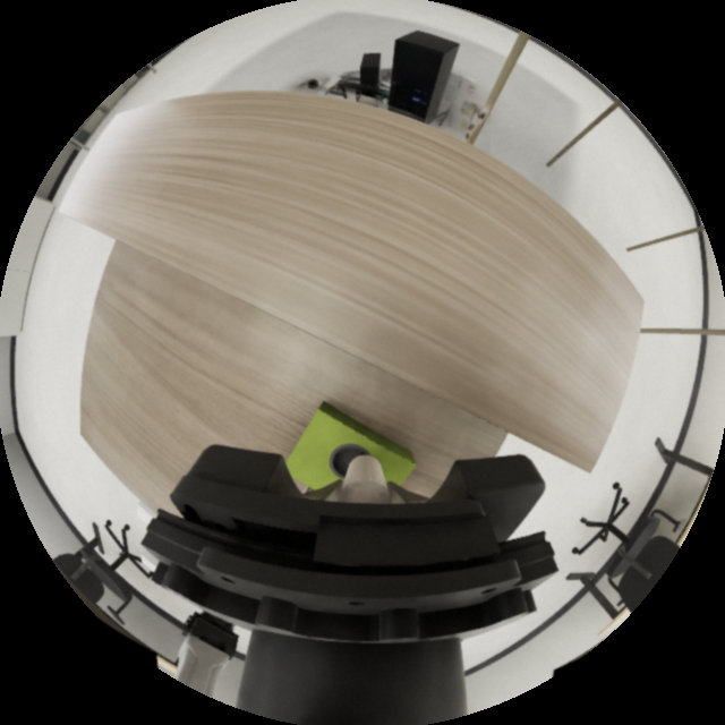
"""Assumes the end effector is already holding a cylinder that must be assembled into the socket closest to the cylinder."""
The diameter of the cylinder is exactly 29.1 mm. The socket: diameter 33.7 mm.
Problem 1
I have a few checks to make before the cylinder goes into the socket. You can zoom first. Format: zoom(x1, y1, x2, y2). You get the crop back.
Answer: zoom(260, 410, 450, 600)
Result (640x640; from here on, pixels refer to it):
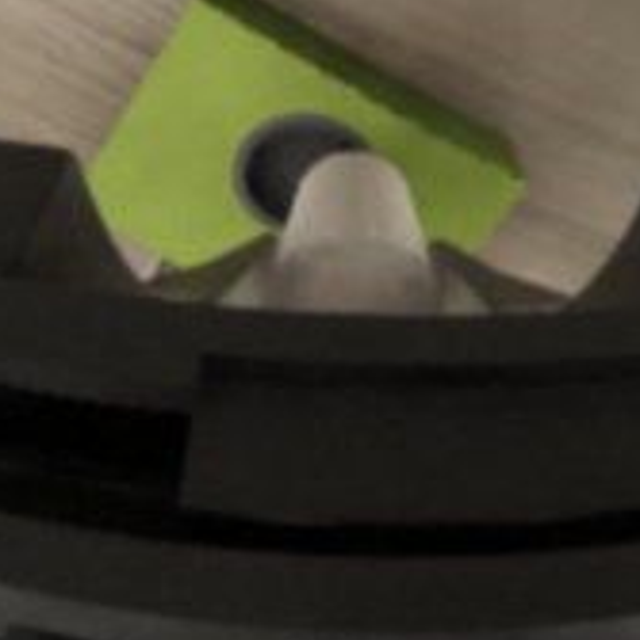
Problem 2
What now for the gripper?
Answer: Swing the cylinder's back end 17° further from the camera, pivoting on its leading end. Shift the cylinder 0.0130 m to the left. Then guide it straight in.
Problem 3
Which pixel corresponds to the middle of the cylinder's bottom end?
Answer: (353, 204)
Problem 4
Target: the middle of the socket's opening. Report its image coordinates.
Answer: (305, 178)
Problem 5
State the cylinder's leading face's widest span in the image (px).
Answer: 113 px
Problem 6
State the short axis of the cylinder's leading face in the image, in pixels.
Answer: 106 px
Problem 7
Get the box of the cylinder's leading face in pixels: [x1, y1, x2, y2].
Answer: [297, 150, 409, 256]
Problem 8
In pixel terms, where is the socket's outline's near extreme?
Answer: (307, 124)
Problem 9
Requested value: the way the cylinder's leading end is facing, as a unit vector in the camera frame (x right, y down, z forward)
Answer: [0.01, 0.21, 0.98]
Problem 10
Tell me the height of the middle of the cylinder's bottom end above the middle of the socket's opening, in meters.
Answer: 0.0158 m
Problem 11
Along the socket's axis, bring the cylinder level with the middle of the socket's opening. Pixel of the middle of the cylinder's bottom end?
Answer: (352, 177)
